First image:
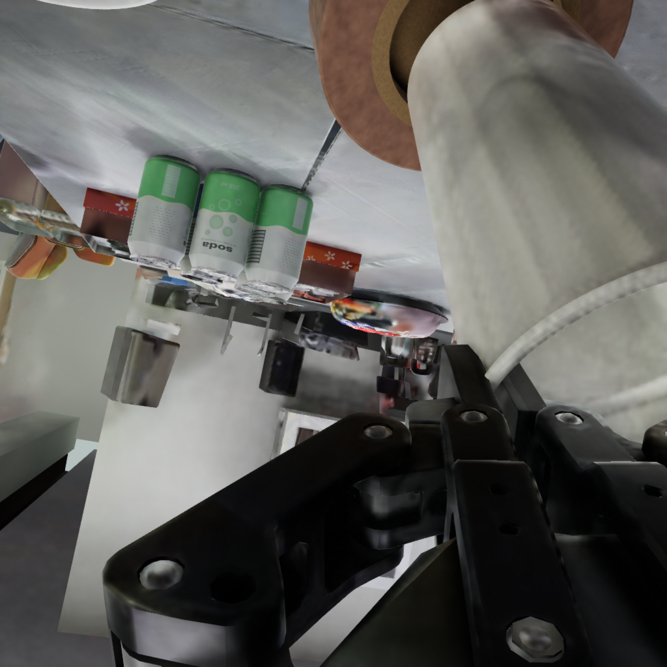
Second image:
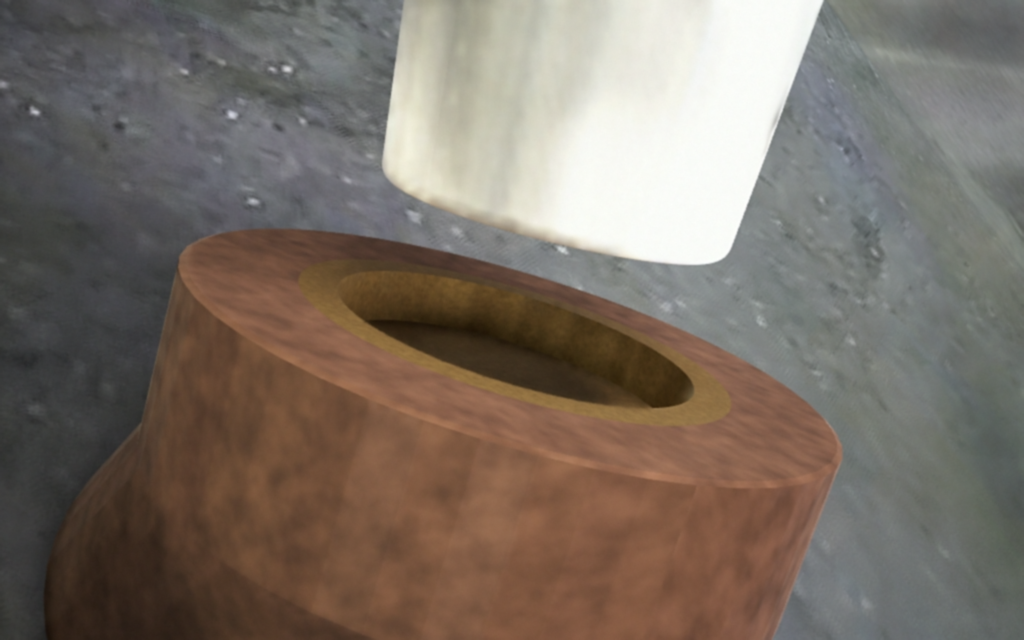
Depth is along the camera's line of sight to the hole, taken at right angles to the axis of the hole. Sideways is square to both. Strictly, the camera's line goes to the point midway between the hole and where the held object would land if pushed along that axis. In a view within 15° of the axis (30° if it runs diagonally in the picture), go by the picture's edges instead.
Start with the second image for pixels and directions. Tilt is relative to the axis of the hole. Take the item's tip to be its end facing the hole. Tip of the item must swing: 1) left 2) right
1
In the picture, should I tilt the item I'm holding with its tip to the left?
Yes
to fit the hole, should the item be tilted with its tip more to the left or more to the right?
left
